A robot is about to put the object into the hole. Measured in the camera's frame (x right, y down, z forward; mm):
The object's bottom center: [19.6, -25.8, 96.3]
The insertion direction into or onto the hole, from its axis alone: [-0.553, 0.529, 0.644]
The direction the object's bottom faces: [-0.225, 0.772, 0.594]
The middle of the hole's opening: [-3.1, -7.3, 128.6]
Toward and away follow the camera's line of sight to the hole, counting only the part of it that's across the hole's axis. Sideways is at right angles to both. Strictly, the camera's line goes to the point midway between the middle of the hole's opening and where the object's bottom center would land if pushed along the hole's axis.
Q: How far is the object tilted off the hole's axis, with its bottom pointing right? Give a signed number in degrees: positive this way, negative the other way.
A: +24

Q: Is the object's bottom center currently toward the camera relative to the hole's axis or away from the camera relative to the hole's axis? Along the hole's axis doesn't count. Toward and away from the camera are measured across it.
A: Toward

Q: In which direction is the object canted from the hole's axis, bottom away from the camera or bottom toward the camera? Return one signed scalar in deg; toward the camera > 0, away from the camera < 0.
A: +1
